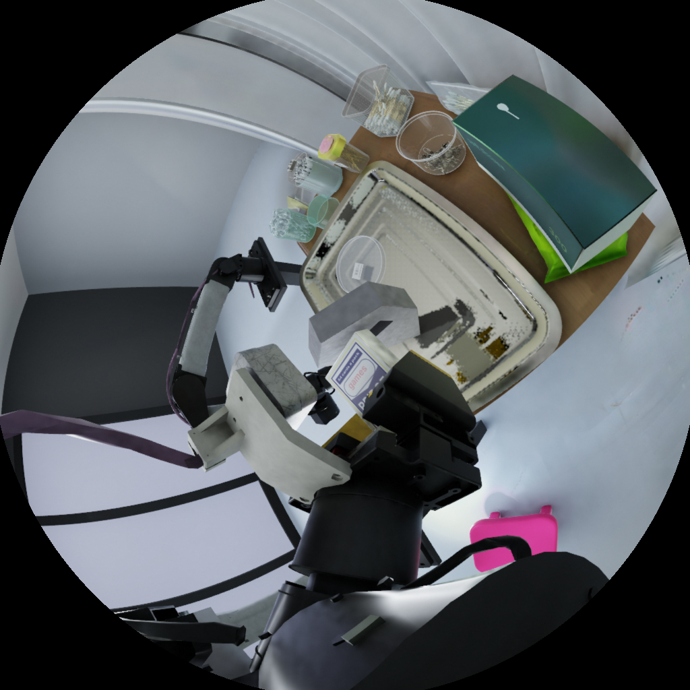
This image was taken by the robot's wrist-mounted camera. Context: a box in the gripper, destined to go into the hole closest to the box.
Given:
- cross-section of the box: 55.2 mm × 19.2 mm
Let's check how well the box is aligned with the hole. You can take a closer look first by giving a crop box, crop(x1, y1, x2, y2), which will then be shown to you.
crop(230, 250, 410, 430)
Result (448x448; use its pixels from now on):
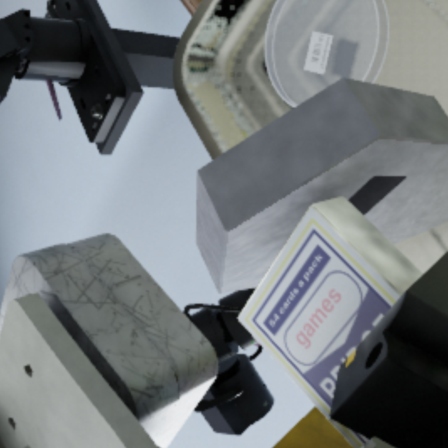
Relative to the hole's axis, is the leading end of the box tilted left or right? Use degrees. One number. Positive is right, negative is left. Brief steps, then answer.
Leading end at (286, 258)
30 mm back along its center line: (347, 322)
If it were straight, that would be at (326, 336)
The difference has a component of 25.1 px right
At about 3.07 px/mm, that's 25.1 / 3.07 = 8.2 mm
Its back end leans asin(8.2 / 30) = 16° that way, so its leading end points left
Final answer: -16
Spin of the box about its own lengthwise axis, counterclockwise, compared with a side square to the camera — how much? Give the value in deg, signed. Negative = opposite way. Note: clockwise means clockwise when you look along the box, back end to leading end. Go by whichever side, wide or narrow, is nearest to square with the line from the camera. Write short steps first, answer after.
Across its leading end, its midline runs from (252, 311) to (327, 198)
Square to the camera, that would run from (228, 314) to (345, 202)
So it's rolled about 36° counterclockwise
Final answer: 36
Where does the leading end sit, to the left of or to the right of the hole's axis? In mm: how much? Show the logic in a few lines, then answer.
Leading end at (286, 258), hole at (341, 222)
Gap along the axis ≈ 8.3 mm
Pushed straight in, it lands at (276, 238)
Its miss has a component of 64.5 px left
Scale that way ≈ 2.81 px/mm
Offset = 64.5 / 2.81 = 23.0 mm
Final answer: left, 23.0 mm
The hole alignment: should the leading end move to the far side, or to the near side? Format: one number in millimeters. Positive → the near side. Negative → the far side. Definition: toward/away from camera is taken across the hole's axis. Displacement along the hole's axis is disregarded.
-17.0
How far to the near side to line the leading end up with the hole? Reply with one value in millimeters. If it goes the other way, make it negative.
-17.0
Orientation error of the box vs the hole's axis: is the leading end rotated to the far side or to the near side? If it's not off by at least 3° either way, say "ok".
ok
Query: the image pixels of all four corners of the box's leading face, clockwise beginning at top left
(309, 202), (343, 194), (268, 304), (234, 318)
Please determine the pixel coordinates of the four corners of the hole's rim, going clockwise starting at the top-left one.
(278, 264), (373, 175), (408, 176), (314, 259)
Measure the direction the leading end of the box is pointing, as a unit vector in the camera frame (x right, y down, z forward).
[-0.65, -0.68, 0.34]
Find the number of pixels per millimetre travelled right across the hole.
2.7
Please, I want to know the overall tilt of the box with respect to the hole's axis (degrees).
16°
